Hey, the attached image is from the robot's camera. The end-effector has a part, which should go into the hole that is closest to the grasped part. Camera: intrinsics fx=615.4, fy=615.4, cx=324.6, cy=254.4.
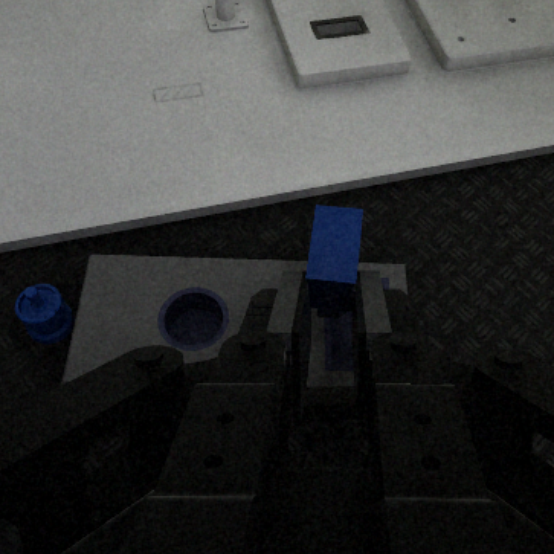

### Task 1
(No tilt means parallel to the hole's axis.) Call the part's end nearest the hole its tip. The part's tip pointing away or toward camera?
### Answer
away

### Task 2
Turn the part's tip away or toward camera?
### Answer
toward

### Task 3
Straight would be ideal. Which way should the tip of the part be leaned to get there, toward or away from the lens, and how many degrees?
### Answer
Toward the lens, 4.1°

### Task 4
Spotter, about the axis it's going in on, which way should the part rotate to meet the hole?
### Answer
Counterclockwise

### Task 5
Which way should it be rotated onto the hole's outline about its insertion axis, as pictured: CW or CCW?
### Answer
CCW

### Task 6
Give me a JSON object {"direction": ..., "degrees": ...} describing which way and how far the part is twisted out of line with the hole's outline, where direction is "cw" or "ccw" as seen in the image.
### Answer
{"direction": "cw", "degrees": 7.1}

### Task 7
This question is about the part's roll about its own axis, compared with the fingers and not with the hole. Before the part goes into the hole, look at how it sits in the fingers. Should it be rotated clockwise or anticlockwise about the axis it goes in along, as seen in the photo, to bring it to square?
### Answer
It should be rotated anticlockwise.

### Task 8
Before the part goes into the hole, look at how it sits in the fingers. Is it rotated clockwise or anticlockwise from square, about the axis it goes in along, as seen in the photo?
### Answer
It's rotated clockwise from square.

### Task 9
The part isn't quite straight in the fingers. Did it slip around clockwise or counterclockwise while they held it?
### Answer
It slipped around clockwise, 5.6 degrees.

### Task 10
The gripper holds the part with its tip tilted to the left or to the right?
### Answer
The tip is tilted to the right.

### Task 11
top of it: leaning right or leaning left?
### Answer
left

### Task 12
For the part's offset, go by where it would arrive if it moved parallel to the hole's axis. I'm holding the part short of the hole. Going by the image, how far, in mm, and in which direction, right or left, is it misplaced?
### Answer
9.1 mm, left

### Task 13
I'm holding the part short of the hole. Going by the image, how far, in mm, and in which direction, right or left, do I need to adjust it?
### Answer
9.1 mm, right

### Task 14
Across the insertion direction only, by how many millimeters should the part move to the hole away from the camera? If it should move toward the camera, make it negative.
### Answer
+2.3 mm

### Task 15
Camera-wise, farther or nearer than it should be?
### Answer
Nearer
